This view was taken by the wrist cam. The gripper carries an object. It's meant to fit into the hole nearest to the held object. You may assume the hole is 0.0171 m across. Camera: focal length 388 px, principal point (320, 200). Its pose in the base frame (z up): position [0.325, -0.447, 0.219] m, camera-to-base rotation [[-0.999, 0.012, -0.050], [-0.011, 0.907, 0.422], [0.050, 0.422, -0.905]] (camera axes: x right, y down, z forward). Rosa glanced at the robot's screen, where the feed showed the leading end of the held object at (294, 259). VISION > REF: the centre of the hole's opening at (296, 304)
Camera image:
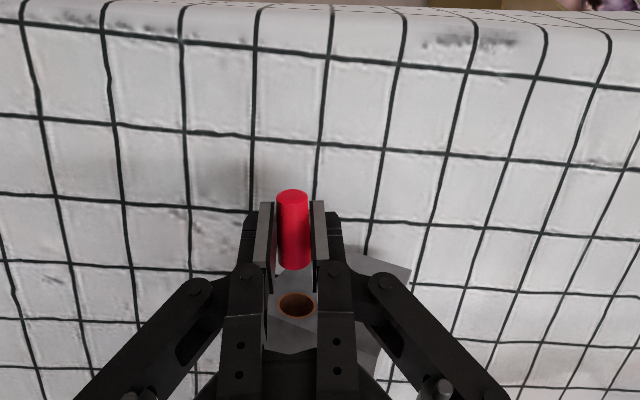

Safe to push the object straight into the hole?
Not yet. Tilt the object's back end 5.4° to the right and 6.5° further from the camera, pivoting on its leading end. Shift the object 2.9 mm to the right and 5.5 mm nearer to the camera. Then guide it straight in.
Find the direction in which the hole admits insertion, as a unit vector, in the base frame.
[0.08, 1.00, 0.00]
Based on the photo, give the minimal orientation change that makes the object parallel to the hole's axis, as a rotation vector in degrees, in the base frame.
[6, -1, -6]
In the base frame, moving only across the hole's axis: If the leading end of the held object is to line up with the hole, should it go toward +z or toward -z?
+z
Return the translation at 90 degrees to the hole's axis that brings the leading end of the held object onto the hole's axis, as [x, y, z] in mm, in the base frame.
[-2.6, 0.2, 5.7]
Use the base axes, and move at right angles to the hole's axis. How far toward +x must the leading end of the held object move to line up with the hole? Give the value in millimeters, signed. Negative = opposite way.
-2.6
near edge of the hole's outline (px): (295, 316)
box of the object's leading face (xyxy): [277, 249, 311, 271]
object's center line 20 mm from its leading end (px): (293, 226)
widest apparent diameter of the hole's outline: 34 px
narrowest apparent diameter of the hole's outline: 23 px
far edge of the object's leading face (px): (295, 249)
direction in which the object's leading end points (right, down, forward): [0.00, 0.86, 0.52]
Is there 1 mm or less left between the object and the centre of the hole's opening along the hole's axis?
no
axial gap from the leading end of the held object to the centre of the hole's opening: 23.0 mm
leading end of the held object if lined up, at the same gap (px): (300, 266)
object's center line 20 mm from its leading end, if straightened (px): (297, 223)
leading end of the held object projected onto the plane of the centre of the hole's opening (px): (291, 297)
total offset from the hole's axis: 6.2 mm
